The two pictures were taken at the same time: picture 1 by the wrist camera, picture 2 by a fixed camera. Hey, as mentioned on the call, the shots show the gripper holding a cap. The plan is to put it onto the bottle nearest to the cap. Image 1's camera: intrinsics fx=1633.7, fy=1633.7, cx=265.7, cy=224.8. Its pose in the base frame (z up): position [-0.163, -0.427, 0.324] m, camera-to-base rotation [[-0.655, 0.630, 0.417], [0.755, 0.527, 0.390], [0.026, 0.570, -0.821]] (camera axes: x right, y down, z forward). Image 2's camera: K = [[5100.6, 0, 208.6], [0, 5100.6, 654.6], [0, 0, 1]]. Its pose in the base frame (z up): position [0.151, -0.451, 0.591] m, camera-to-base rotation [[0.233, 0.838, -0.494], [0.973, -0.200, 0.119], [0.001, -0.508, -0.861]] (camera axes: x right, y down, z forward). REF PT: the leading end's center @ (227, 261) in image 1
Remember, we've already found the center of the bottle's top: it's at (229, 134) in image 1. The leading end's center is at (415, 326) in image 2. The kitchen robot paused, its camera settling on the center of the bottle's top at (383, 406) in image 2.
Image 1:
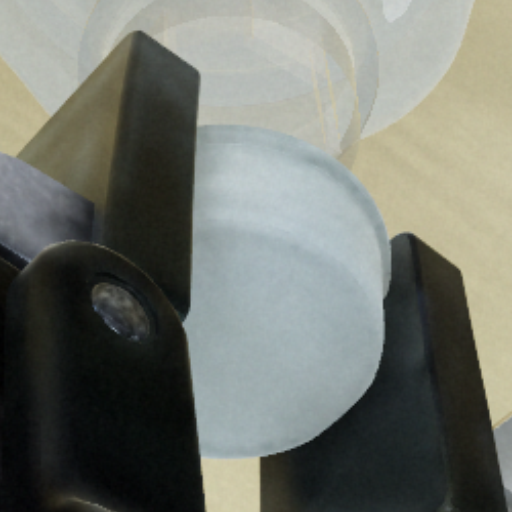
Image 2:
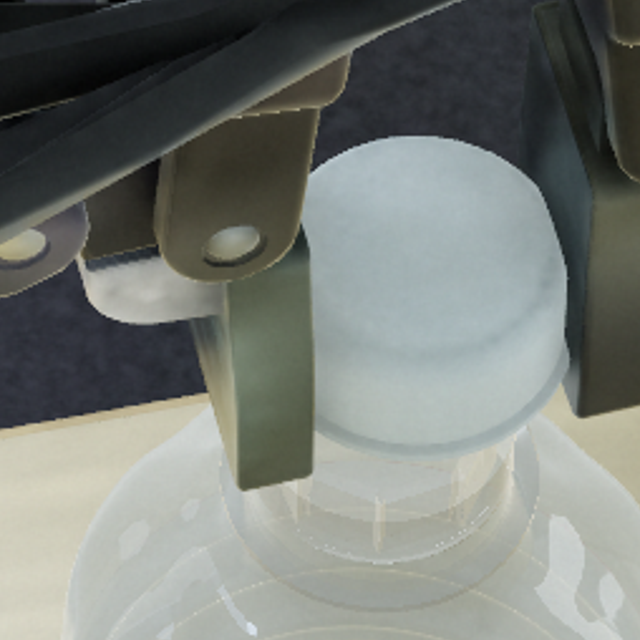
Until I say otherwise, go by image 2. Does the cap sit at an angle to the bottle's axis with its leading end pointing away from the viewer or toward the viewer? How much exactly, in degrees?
Away, 2°

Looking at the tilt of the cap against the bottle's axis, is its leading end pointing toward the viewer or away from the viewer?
Away

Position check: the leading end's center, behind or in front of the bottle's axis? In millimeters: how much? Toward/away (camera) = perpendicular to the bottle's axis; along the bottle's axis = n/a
In front, 1.9 mm

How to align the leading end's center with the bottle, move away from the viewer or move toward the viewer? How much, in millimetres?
Away, 1.9 mm

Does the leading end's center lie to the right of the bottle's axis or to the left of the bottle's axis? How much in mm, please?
Right, 2.5 mm

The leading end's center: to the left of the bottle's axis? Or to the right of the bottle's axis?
Right
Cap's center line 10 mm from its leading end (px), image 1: (224, 332)
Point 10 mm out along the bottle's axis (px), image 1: (230, 192)
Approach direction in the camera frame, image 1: [-0.03, -0.57, 0.82]
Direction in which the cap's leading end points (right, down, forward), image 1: [0.01, -0.58, 0.82]
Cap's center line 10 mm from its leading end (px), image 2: (418, 266)
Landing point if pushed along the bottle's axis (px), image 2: (408, 424)
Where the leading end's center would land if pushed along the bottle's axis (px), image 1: (226, 162)
